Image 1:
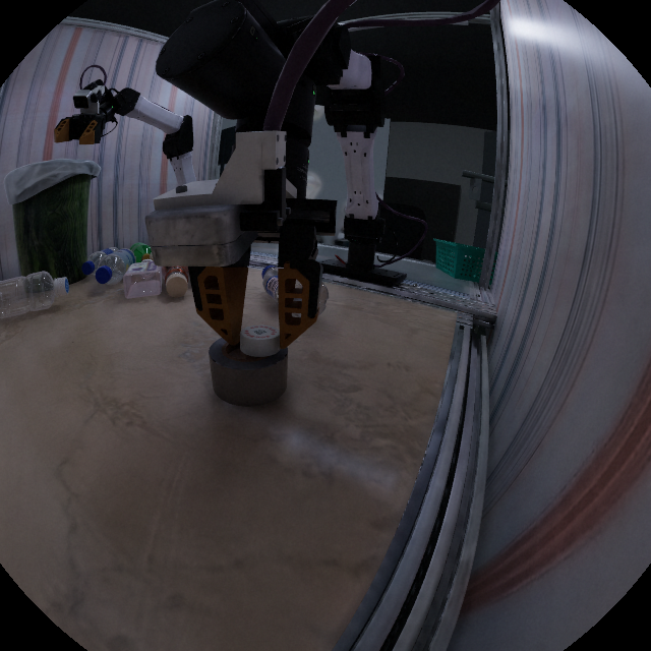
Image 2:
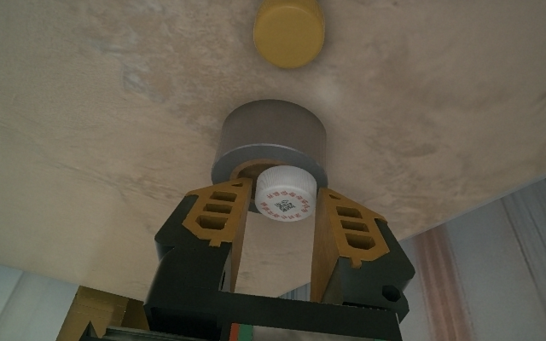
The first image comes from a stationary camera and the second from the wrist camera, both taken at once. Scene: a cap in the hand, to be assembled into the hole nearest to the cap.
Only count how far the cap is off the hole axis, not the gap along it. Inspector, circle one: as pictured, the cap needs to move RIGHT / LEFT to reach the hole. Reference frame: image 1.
Left
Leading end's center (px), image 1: [260, 347]
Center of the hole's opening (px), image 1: [248, 348]
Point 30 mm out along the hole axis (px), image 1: [247, 310]
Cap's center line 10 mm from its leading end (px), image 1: [260, 335]
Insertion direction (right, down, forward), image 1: [-0.09, 0.92, 0.38]
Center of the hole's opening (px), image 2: [268, 184]
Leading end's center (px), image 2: [286, 185]
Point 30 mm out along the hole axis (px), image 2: [263, 236]
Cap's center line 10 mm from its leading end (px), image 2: [285, 201]
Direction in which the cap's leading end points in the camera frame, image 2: [0.09, -0.76, 0.65]
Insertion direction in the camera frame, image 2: [0.08, -0.78, 0.62]
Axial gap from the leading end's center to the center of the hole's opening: 1 mm
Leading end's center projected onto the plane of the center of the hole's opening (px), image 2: [286, 184]
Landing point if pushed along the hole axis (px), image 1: [260, 348]
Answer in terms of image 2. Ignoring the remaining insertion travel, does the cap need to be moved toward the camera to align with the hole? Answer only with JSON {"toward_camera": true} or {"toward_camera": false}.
{"toward_camera": false}
